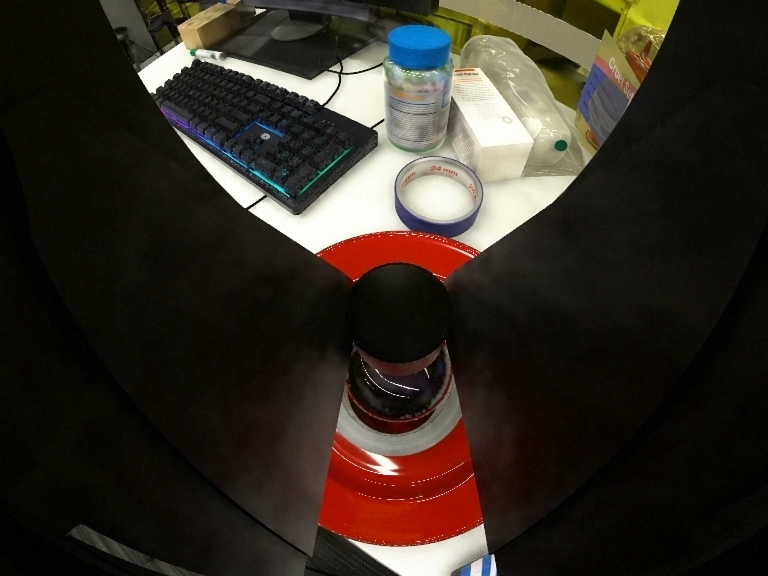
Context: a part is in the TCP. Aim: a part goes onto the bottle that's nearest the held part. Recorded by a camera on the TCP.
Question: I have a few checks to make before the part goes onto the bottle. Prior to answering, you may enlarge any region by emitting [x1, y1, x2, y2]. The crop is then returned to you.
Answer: [330, 250, 500, 420]
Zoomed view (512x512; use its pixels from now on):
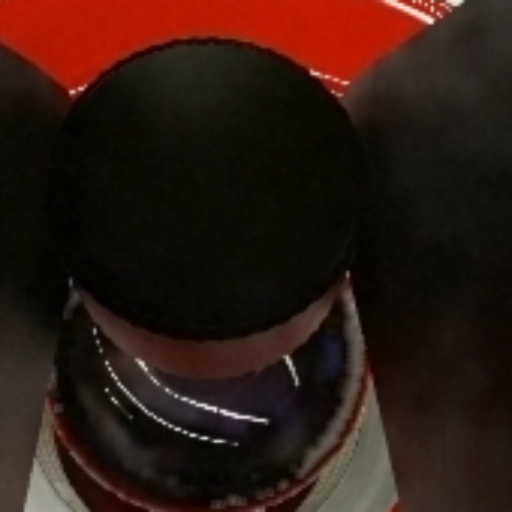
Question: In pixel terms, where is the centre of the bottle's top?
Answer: [207, 312]
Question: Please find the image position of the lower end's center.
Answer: [208, 245]
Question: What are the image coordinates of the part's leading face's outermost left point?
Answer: [71, 246]
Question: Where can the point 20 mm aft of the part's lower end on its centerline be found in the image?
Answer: [208, 176]
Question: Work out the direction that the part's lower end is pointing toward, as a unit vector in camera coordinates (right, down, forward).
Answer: [0.04, 0.39, 0.92]
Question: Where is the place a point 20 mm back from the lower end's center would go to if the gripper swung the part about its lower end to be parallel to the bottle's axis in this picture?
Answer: [211, 177]
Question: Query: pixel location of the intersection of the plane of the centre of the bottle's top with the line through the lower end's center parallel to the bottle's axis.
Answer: [204, 331]
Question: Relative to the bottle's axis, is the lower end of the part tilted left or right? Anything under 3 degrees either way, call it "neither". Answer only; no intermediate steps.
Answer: neither
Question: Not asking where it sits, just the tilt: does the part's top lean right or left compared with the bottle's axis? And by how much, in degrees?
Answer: Left, 1 degree
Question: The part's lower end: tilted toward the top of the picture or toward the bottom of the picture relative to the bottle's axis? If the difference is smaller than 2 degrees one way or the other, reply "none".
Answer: none
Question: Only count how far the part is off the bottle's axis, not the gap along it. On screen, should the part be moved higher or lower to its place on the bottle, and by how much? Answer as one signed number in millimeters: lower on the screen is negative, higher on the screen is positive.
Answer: +3 mm
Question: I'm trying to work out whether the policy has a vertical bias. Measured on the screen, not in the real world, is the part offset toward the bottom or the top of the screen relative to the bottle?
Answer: Bottom
